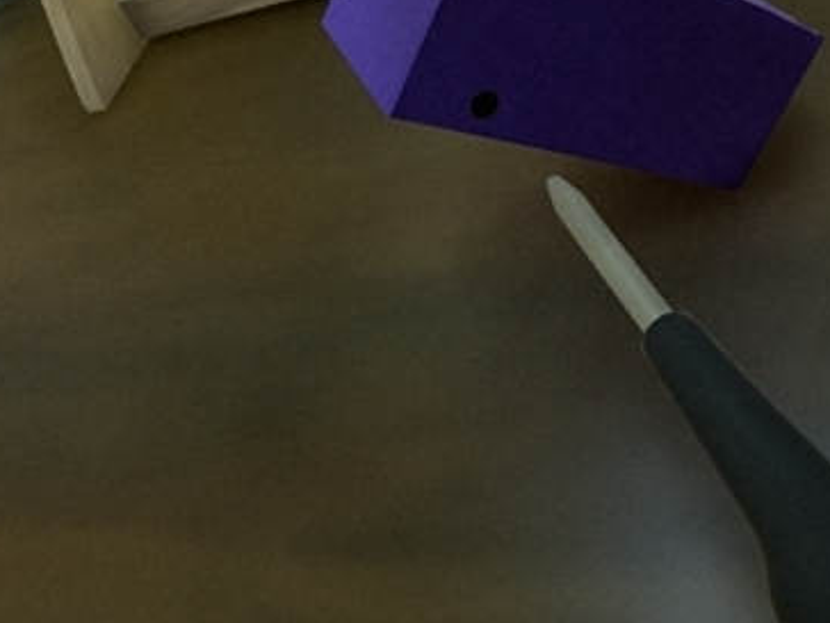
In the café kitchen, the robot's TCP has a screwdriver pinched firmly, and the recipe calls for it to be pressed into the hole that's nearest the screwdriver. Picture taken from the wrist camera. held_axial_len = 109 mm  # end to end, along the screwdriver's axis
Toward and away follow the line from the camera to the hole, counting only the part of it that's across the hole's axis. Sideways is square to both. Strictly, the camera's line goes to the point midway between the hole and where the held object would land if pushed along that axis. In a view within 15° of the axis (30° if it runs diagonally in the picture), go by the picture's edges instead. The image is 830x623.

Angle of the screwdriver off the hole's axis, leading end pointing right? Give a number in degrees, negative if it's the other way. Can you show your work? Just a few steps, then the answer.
Leading end at (553, 181)
50 mm back along its center line: (729, 415)
If it were straight, that would be at (756, 396)
The difference has a component of 32.4 px left
At about 8.27 px/mm, that's 32.4 / 8.27 = 3.9 mm
Its rear end leans asin(3.9 / 50) = 4° that way, so its leading end points right
Final answer: 4

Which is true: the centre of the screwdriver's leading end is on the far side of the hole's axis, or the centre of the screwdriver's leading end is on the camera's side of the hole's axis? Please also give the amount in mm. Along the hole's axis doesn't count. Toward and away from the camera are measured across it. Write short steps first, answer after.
Leading end at (553, 181), hole at (484, 105)
Gap along the axis ≈ 28.4 mm
Pushed straight in, it lands at (477, 99)
Its miss has a component of 9.7 px towards the camera
Scale that way ≈ 4.35 px/mm
Offset = 9.7 / 4.35 = 2.2 mm
Final answer: 2.2 mm to the camera's side

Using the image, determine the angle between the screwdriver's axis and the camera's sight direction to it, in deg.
44

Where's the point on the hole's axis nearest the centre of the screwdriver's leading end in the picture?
(561, 187)
